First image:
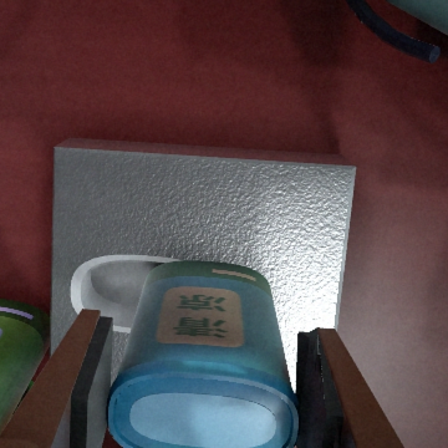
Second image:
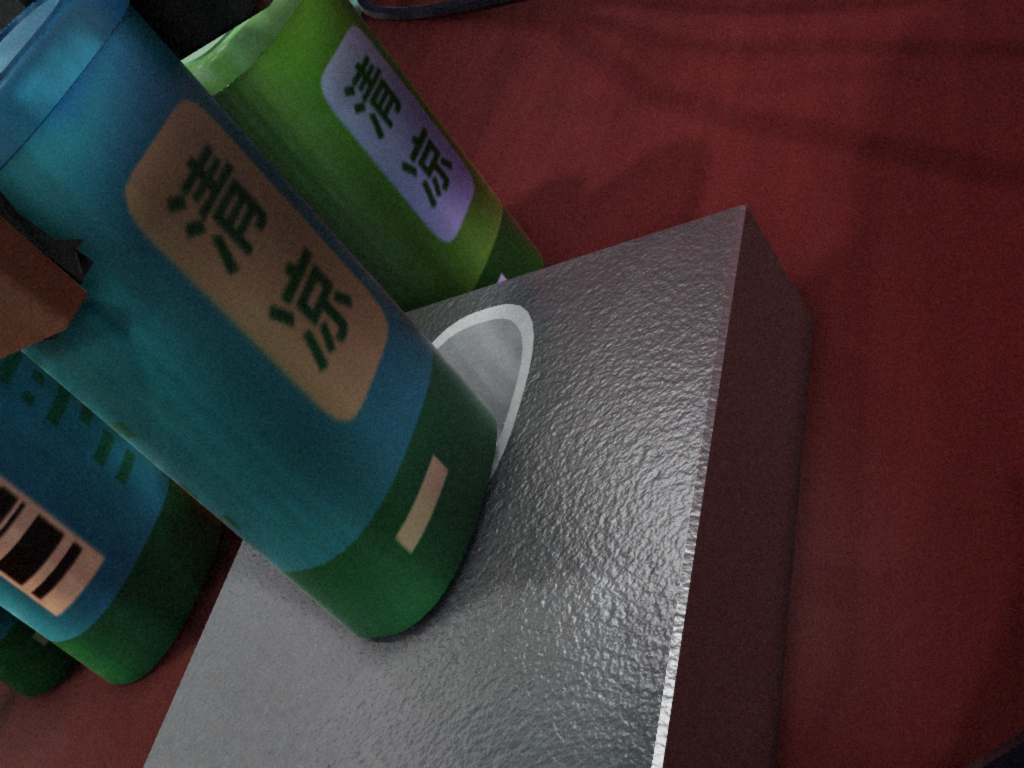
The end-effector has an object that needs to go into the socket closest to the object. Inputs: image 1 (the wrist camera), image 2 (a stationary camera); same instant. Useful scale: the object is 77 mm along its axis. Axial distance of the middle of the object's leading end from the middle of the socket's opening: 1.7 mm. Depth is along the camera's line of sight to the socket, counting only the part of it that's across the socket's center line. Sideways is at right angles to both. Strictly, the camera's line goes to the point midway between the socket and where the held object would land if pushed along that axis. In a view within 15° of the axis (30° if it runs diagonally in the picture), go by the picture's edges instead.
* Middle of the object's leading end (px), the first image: [207, 293]
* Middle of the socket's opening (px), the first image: [144, 295]
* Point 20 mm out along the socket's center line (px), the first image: [138, 317]
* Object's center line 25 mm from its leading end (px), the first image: [206, 324]
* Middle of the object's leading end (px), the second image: [422, 513]
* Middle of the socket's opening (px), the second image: [449, 418]
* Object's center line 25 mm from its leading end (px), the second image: [305, 397]
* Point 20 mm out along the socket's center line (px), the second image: [369, 328]
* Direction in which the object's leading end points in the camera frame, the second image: [0.55, 0.64, 0.54]
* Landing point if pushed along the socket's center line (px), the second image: [429, 520]
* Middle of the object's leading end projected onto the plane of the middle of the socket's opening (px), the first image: [207, 292]
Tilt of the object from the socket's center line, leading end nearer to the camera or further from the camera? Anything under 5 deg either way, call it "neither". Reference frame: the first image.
neither
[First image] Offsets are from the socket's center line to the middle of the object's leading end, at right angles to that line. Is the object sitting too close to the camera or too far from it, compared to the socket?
Too close
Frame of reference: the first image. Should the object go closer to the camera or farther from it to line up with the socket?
Farther
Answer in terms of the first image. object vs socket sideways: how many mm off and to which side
19.0 mm, right
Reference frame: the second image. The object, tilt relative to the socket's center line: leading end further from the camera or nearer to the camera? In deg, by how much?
Nearer, 1 deg
